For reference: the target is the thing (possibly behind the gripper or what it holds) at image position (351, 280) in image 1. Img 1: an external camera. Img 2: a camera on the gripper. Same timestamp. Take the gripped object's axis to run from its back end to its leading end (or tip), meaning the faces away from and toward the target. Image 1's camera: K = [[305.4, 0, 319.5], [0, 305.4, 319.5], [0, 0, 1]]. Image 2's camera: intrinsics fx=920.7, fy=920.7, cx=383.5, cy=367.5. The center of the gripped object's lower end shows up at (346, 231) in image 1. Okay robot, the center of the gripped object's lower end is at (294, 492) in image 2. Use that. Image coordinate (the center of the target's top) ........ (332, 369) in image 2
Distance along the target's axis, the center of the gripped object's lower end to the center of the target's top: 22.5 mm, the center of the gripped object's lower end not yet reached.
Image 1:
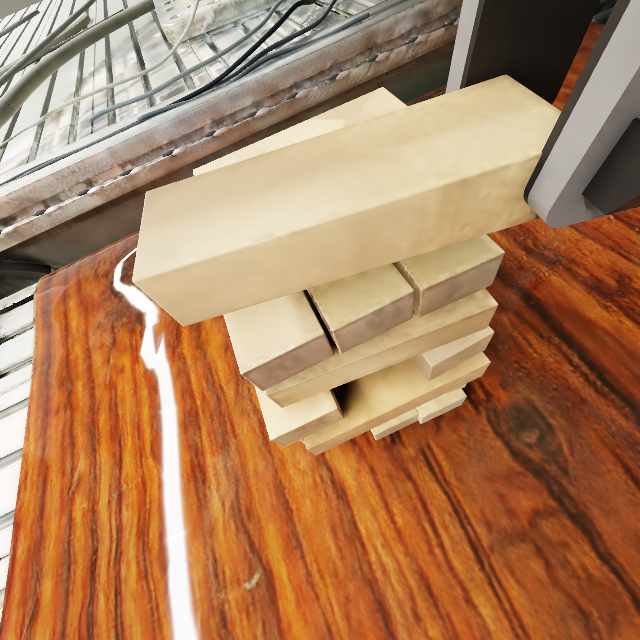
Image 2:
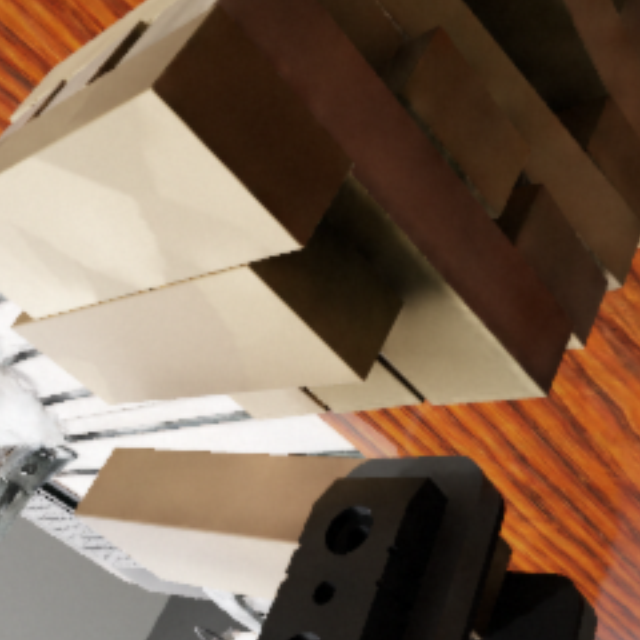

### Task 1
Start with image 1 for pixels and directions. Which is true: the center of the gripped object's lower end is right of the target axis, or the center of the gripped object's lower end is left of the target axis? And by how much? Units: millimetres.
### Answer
right, 1.2 mm
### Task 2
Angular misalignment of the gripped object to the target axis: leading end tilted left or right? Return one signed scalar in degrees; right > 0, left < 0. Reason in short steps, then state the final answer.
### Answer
Leading end at (346, 231)
10 mm back along its center line: (340, 191)
If it were straight, that would be at (339, 191)
The difference has a component of 1.7 px right
At about 5.38 px/mm, that's 1.7 / 5.38 = 0.3 mm
Its back end leans asin(0.3 / 10) = 2° that way, so its leading end points left
Final answer: -2
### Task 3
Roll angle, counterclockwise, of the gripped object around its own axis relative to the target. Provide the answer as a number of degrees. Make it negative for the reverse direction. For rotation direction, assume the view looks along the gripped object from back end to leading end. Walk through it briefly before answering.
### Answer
Across its leading end, its midline runs from (184, 281) to (516, 178)
Matched to the target, that would run from (185, 291) to (508, 171)
So it's rolled about 5° clockwise
Final answer: -5
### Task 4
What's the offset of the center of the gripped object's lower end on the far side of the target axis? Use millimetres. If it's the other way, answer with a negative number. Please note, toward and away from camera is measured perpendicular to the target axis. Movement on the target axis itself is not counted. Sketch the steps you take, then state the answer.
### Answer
Image 1: leading end at (346, 231), target at (351, 280)
Image 2: leading end at (294, 492), target at (332, 369)
Let g be the gap along the axis, d the offset away from image 1's camera, and s the offset to the right in image 1
s ≈ 1.2 mm
In image 1 it looks 10.4 mm out along the axis: 0.62 g + 0.78 d - 0.01 s = 10.4
In image 2 it looks 21.3 mm out along the axis: 0.9 g - 0.32 d - 0.3 s = 21.3
Solving: g = 22.5 mm, d = -4.5 mm
Final answer: -4.5
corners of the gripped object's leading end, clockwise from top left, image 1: (186, 244), (486, 149), (553, 215), (183, 327)
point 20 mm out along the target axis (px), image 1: (340, 227)
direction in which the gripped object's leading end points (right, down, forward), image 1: [0.19, 0.51, 0.84]
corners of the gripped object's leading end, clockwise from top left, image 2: (114, 445), (438, 460), (515, 549), (197, 513)
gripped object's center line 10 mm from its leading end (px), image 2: (268, 544)
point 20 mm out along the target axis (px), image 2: (282, 464)
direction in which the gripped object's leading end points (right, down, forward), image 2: [0.37, -0.79, 0.49]
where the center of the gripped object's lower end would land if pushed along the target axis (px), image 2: (348, 385)
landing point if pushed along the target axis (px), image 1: (358, 291)
